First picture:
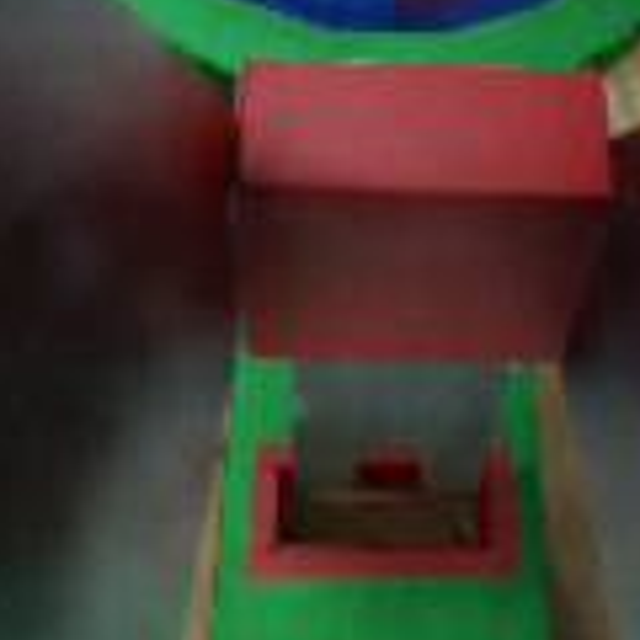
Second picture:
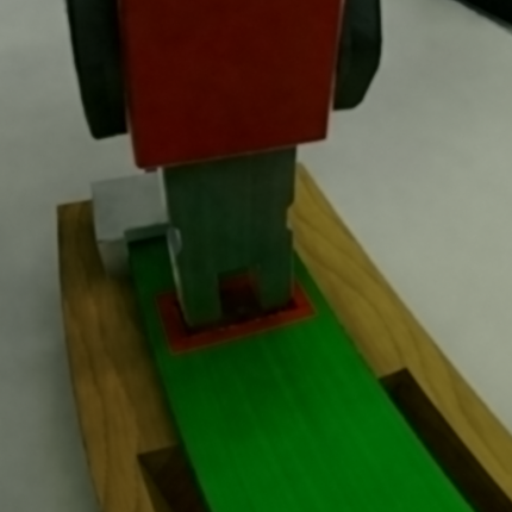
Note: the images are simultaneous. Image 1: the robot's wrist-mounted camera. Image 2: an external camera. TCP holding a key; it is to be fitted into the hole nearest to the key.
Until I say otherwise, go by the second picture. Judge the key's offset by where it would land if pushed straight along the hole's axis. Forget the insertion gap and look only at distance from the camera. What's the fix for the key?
Move it away from the camera.
